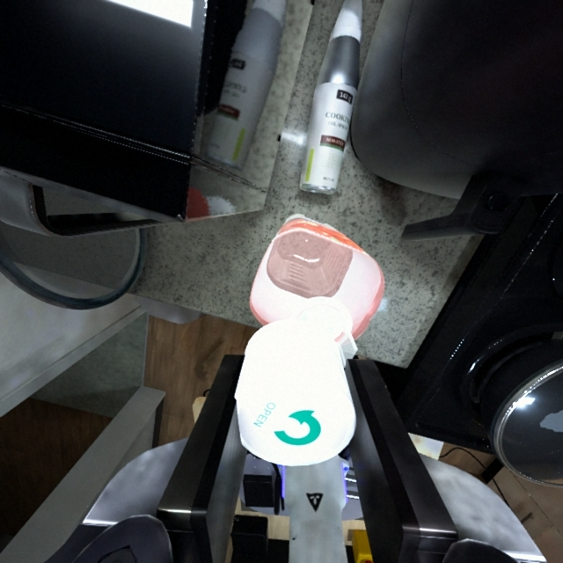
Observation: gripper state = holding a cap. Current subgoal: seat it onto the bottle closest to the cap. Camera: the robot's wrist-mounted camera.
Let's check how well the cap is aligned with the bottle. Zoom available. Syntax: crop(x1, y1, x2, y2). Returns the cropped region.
crop(190, 200, 470, 480)
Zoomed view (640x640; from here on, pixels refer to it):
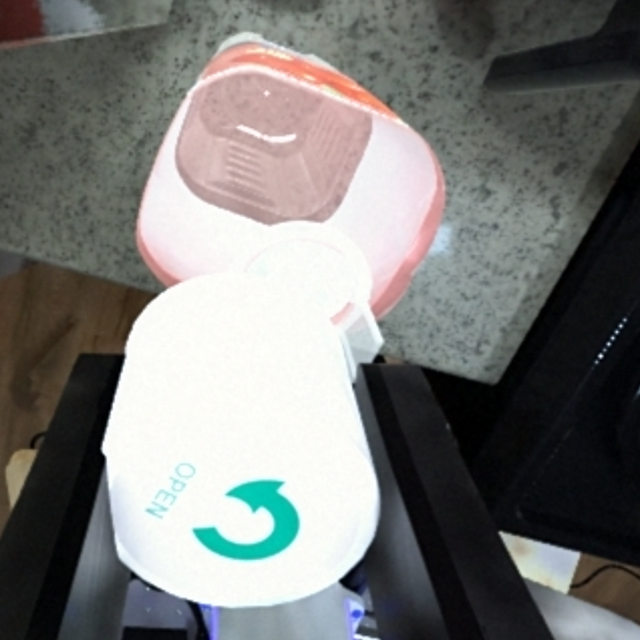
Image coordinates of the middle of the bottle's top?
(316, 341)
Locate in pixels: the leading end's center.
(233, 365)
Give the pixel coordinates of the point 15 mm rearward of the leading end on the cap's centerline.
(231, 451)
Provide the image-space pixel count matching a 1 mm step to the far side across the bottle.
4.4
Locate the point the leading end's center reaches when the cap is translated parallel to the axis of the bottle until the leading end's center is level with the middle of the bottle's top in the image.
(235, 285)
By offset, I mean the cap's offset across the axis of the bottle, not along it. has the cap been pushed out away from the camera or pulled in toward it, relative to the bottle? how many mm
pulled in toward the camera, 13 mm
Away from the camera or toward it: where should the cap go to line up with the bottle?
Away from it
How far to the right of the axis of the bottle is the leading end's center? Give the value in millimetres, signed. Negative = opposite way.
-14
